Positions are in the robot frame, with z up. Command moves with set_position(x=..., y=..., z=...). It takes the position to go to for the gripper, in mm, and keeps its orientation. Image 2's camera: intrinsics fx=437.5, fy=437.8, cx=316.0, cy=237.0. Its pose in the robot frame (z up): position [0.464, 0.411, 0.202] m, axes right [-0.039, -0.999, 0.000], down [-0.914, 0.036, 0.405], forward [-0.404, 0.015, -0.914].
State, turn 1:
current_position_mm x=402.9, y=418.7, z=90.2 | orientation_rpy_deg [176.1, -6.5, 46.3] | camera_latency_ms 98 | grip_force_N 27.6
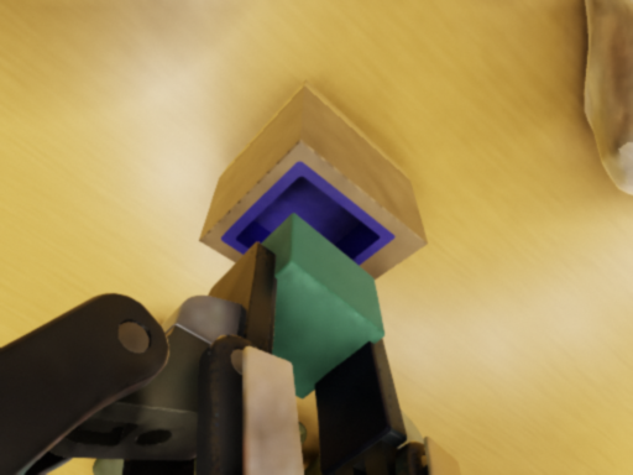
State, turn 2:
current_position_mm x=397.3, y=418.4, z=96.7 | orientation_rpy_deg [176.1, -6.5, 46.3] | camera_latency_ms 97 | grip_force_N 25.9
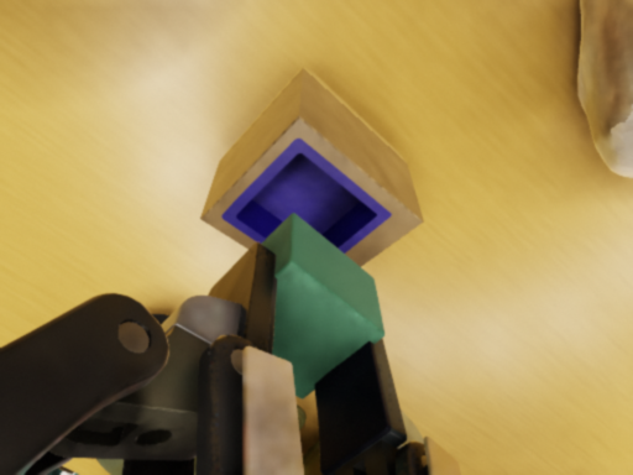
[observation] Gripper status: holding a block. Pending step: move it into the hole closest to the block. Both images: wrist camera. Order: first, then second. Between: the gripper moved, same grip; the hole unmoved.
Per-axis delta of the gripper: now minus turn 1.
x=-5.6, y=-0.3, z=6.5
